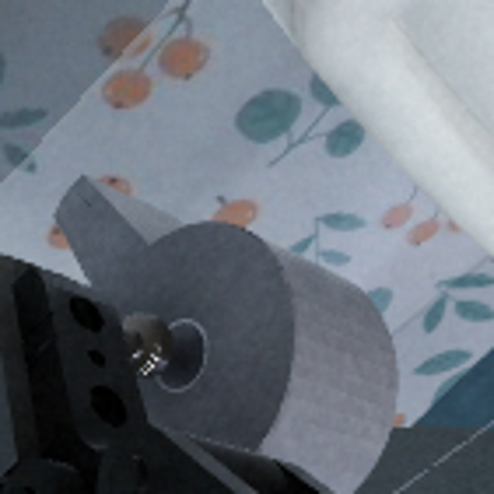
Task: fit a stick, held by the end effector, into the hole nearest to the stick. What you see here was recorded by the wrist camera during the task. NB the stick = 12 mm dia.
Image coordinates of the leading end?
(153, 347)

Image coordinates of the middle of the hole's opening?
(179, 355)

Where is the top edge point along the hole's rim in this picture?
(189, 323)

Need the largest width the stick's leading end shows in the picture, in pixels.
63 px

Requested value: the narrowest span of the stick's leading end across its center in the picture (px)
46 px

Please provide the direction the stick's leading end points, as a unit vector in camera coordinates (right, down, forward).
[0.66, 0.18, 0.73]

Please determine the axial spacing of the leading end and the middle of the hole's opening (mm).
3.2 mm

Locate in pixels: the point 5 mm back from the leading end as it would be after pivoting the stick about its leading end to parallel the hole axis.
(134, 341)

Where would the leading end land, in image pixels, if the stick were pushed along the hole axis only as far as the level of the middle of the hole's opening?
(164, 350)

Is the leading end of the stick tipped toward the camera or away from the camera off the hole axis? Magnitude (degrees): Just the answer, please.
away, 5.3°

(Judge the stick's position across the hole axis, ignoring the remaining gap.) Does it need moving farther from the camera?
No.

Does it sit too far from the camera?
Yes.

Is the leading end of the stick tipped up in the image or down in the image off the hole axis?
up
